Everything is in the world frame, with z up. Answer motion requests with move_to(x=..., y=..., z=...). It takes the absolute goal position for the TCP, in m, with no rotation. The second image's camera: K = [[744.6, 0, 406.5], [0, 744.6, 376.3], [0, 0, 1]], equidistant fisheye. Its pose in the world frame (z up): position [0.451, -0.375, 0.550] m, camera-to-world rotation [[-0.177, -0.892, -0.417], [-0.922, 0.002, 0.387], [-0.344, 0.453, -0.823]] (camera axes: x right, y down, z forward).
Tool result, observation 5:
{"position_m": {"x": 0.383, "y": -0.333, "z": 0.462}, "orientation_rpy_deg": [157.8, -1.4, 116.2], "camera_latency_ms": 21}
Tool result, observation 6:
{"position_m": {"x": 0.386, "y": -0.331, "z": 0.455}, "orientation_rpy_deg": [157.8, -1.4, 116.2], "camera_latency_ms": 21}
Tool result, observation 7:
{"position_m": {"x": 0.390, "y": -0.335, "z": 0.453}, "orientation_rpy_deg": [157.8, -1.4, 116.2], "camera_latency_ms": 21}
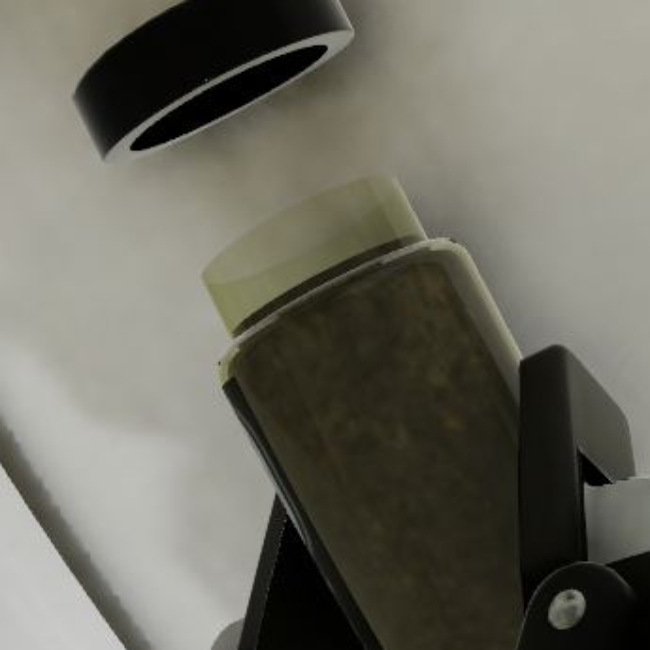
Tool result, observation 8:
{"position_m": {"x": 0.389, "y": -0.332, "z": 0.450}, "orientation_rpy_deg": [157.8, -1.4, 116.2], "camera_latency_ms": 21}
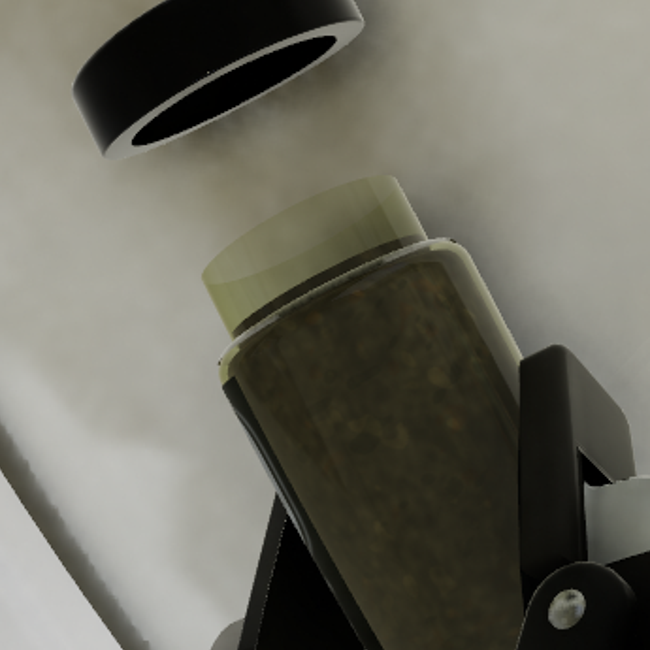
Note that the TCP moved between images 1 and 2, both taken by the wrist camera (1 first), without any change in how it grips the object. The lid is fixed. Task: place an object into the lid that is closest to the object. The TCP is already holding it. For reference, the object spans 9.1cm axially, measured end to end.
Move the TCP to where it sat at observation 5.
move_to(x=0.383, y=-0.333, z=0.462)
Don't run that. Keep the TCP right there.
move_to(x=0.389, y=-0.332, z=0.450)
